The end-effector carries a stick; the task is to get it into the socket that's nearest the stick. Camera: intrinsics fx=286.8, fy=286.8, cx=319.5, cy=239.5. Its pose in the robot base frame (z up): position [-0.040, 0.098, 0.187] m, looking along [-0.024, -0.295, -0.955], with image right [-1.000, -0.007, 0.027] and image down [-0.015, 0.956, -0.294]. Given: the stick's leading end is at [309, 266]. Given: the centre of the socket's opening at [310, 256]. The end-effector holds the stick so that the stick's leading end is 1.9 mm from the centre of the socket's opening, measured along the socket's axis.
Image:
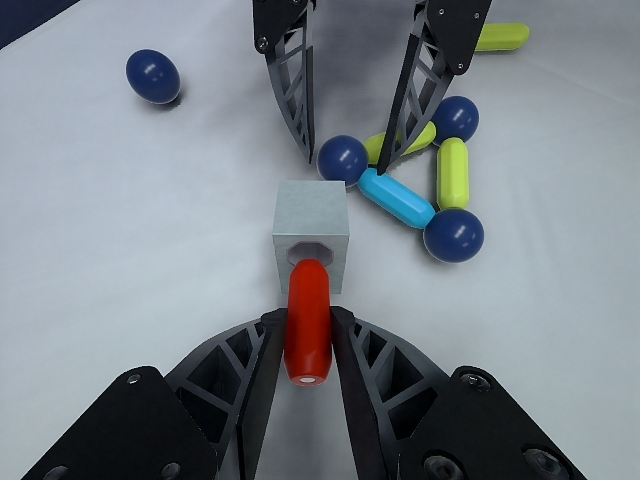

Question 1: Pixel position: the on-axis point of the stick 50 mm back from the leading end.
[307, 374]
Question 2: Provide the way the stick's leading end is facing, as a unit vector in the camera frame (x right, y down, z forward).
[-0.01, -0.73, 0.68]
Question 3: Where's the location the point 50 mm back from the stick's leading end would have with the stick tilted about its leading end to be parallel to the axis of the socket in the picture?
[306, 376]
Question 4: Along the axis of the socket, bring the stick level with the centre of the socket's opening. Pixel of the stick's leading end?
[309, 263]
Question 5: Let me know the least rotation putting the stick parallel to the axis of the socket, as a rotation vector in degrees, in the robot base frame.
[-3, 0, 0]
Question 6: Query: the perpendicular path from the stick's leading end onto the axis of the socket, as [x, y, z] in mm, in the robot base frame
[-0.2, -2.2, 5.1]
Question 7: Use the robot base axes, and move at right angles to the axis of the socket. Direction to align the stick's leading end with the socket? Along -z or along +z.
+z
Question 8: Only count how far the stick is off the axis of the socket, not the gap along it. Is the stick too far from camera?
Yes
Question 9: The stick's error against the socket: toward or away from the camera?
Away
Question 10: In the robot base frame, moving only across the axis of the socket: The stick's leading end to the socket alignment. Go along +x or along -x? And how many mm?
-x, 0.2 mm
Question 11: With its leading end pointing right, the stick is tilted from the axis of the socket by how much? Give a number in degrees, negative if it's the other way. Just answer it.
0
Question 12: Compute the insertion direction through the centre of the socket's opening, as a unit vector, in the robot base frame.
[0.00, -0.92, -0.39]
